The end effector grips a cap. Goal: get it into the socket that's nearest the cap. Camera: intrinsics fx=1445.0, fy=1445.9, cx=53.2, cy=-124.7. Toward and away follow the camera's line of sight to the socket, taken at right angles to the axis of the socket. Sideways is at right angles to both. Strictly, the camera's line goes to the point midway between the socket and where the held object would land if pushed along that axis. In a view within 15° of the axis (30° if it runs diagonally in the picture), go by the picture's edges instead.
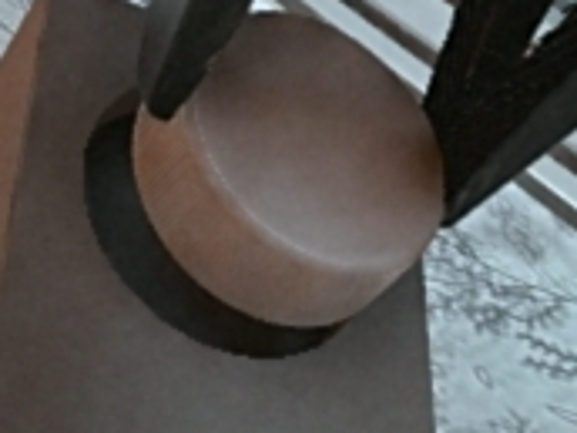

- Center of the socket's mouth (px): (227, 207)
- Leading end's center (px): (266, 184)
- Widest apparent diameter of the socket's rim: 322 px
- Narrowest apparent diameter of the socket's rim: 237 px
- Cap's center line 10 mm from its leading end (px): (303, 148)
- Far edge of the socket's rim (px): (301, 125)
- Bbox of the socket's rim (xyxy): [83, 77, 367, 358]
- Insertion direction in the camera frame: [-0.35, 0.65, 0.67]
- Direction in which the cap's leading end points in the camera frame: [-0.37, 0.61, 0.70]
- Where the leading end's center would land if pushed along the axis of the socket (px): (251, 200)

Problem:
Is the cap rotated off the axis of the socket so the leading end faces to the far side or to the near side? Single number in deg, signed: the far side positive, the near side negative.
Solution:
1

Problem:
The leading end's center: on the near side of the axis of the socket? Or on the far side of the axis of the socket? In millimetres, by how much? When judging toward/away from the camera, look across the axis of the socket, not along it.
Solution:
3.8 mm to the far side

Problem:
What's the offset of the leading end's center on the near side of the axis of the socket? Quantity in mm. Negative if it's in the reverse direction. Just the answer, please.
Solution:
-3.8

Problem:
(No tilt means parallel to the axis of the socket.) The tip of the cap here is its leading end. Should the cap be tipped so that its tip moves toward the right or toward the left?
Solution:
Its tip should move toward the right.

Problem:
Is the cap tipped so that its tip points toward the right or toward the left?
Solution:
Its tip points toward the left.
